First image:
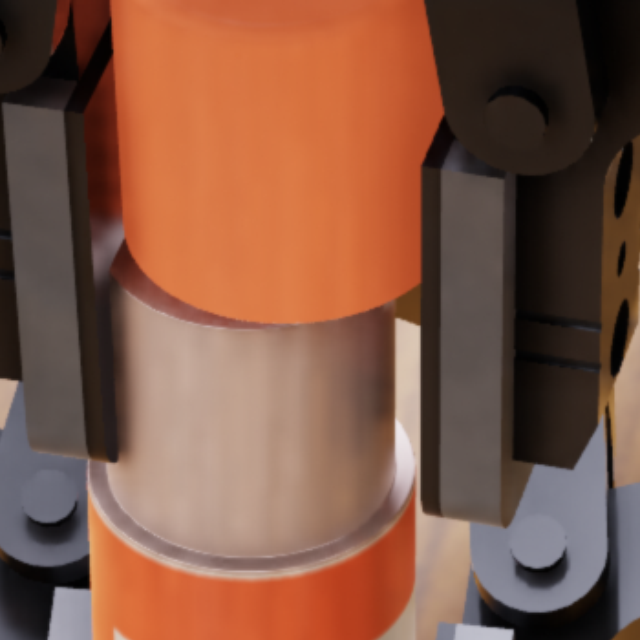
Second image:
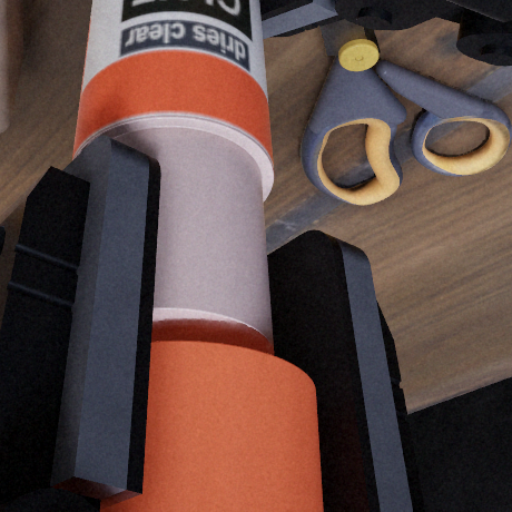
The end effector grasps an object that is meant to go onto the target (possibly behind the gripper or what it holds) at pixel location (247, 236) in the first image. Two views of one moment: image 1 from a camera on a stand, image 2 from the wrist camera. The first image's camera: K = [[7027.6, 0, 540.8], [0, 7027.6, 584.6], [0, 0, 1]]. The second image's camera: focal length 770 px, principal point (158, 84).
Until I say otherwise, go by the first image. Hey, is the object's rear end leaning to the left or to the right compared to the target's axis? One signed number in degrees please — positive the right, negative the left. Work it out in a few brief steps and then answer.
Leading end at (291, 217)
20 mm back along its center line: (282, 17)
If it were straight, that would be at (289, 13)
The difference has a component of 7.2 px to the left
At about 12.79 px/mm, that's 7.2 / 12.79 = 0.6 mm
Its rear end leans asin(0.6 / 20) = 2° that way, so its leading end points to the right
Final answer: -2

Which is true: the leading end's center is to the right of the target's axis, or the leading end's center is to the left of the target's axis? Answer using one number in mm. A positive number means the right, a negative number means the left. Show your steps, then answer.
Leading end at (291, 217), target at (247, 236)
Gap along the axis ≈ 2.8 mm
Pushed straight on, it lands at (292, 244)
Its miss has a component of 44.2 px to the right
Scale that way ≈ 12.45 px/mm
Offset = 44.2 / 12.45 = 3.6 mm
Final answer: +3.6

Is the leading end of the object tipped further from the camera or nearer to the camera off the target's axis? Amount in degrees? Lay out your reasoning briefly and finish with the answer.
If it were straight, the object would be seen about 53° from end-on
It's seen about 51° from end-on
Its rear end leans 53 - 51 = 2° nearer to the camera, so its leading end points further from the camera
Final answer: further, 2°

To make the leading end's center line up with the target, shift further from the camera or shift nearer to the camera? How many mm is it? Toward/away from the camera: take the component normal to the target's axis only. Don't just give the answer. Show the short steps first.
The first image: leading end at (291, 217), target at (247, 236)
The second image: leading end at (194, 388), target at (168, 356)
Let g be the gap along the axis, d the offset away from the first image's camera, and s the offset to the right in the first image
s ≈ 3.6 mm
In the first image it looks 1.5 mm out along the axis: 0.79 g + 0.61 d = 1.5
In the second image it looks 3.4 mm out along the axis: 0.92 g - 0.36 d + 0.12 s = 3.4
Solving: g = 2.8 mm, d = -1.1 mm
Final answer: further, 1.1 mm
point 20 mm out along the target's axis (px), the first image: (244, 34)
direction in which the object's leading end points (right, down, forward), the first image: [0.01, 0.75, 0.67]
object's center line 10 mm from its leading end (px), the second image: (191, 485)
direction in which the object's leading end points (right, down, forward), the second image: [0.06, -0.75, 0.66]
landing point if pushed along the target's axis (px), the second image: (194, 364)
